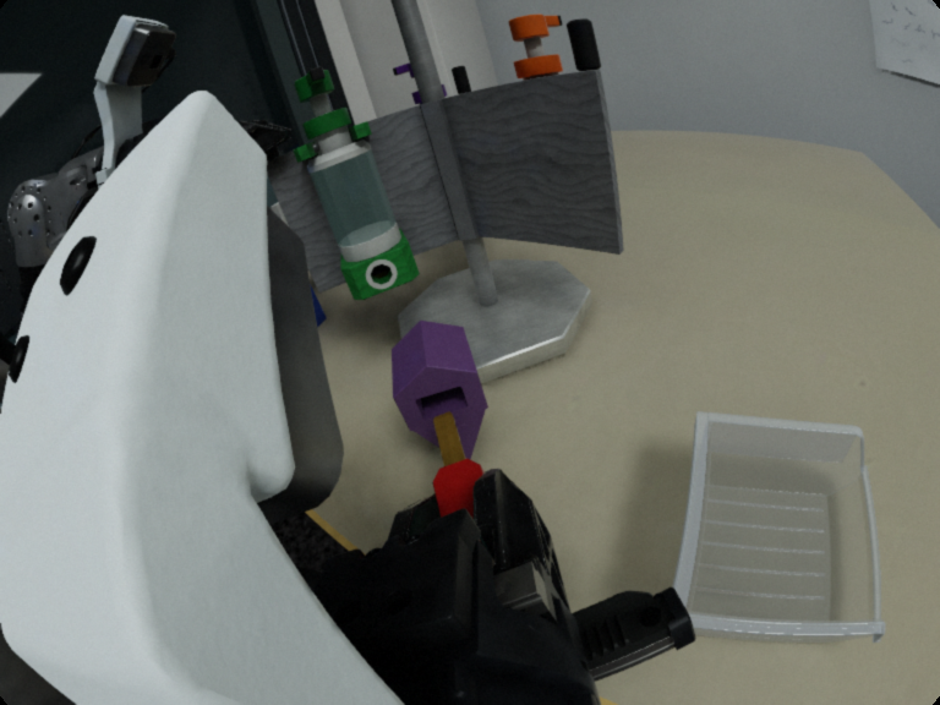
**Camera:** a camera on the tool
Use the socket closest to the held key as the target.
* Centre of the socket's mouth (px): (442, 403)
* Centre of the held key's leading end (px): (442, 414)
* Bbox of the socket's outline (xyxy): [414, 385, 468, 420]
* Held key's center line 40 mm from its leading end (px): (463, 492)
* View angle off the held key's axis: 51°
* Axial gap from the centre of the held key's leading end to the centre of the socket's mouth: 15.1 mm
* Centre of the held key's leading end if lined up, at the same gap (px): (446, 425)
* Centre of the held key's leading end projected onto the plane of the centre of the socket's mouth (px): (438, 393)
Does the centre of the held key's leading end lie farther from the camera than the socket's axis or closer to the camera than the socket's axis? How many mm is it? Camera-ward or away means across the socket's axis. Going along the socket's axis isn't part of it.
Closer, 6.7 mm
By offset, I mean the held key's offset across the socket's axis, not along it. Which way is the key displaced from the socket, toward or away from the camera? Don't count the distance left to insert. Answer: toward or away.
toward
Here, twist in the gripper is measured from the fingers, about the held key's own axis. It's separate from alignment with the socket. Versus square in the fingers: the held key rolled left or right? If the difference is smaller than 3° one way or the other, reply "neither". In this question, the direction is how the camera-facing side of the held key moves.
Right
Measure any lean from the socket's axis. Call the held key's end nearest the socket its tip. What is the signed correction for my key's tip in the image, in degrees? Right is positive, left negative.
3°
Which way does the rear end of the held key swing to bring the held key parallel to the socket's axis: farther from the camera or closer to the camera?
Closer
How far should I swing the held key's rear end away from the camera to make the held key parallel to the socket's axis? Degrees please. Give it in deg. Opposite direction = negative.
-7
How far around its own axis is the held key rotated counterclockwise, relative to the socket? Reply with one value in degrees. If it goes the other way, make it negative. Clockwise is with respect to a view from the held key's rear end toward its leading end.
4
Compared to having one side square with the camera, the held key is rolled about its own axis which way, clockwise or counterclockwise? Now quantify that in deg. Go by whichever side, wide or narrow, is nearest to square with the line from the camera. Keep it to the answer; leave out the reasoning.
Counterclockwise, 10°
